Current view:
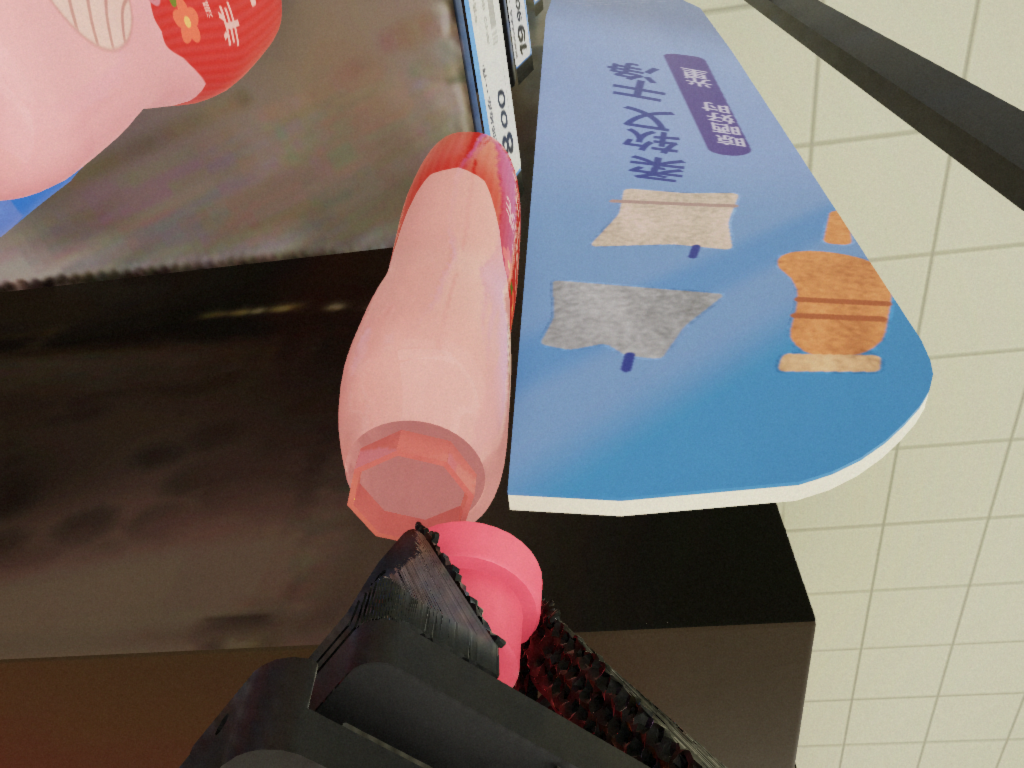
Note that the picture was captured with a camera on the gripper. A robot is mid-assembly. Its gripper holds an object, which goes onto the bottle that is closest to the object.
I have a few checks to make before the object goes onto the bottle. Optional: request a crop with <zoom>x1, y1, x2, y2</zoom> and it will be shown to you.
<zoom>320, 330, 710, 720</zoom>
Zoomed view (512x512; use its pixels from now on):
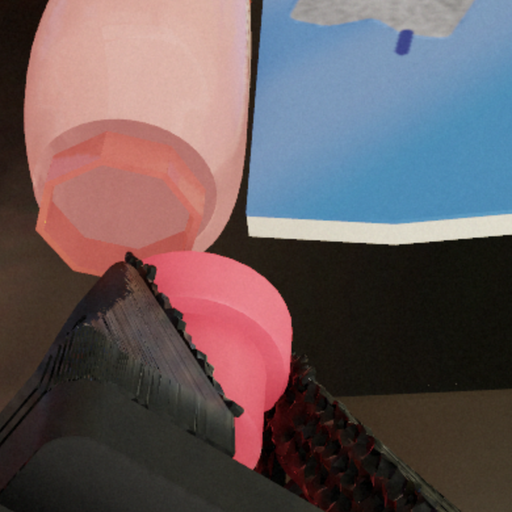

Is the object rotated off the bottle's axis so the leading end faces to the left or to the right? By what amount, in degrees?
2° right

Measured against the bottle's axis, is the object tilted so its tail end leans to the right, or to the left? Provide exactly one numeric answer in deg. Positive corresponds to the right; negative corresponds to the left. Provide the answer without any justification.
-2

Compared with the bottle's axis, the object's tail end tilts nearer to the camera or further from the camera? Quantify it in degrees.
5° nearer

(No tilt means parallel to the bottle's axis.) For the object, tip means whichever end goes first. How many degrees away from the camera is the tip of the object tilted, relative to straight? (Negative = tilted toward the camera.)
5°

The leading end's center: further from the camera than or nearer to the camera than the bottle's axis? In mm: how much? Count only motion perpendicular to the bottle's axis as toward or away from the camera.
17.1 mm further

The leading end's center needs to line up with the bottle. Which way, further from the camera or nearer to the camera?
nearer

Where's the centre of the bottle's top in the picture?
[117, 224]

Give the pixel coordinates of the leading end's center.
[194, 327]

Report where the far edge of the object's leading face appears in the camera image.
[180, 394]

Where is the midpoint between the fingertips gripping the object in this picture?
[189, 335]

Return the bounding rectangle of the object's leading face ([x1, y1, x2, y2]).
[98, 251, 291, 396]

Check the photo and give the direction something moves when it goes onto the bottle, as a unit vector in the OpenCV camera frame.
[0.05, -0.57, 0.82]

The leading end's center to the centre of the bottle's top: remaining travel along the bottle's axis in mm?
5.9 mm

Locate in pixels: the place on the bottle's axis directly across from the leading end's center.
[112, 248]

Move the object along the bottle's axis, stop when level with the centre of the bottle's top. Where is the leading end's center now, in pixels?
[197, 303]
